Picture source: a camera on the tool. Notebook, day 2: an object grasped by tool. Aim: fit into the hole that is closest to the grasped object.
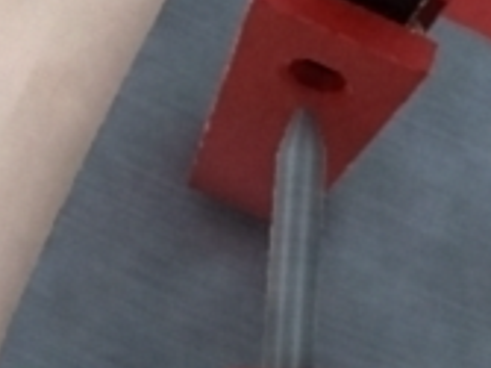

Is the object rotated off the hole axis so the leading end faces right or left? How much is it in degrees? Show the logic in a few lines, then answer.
Leading end at [305, 109]
30 mm back along its center line: [289, 352]
If it were straight, that would be at [221, 334]
The difference has a component of 72.1 px right
At about 8.8 px/mm, that's 72.1 / 8.8 = 8.2 mm
Its tail end leans asin(8.2 / 30) = 16° that way, so its leading end points left
=> Left, 16 degrees
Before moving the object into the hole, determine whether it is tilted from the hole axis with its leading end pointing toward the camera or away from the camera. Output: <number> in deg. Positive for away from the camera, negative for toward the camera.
-9
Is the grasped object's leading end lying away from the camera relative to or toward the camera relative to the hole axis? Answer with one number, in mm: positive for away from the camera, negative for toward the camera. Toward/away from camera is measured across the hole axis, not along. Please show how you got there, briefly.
Leading end at [305, 109], hole at [314, 81]
Gap along the axis ≈ 2.9 mm
Pushed straight in, it lands at [312, 89]
Its miss has a component of 8.1 px away from the camera
Scale that way ≈ 3.82 px/mm
Offset = 8.1 / 3.82 = 2.1 mm
=> 2.1
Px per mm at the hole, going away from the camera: 3.9
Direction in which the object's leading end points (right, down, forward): [0.04, -0.94, 0.35]
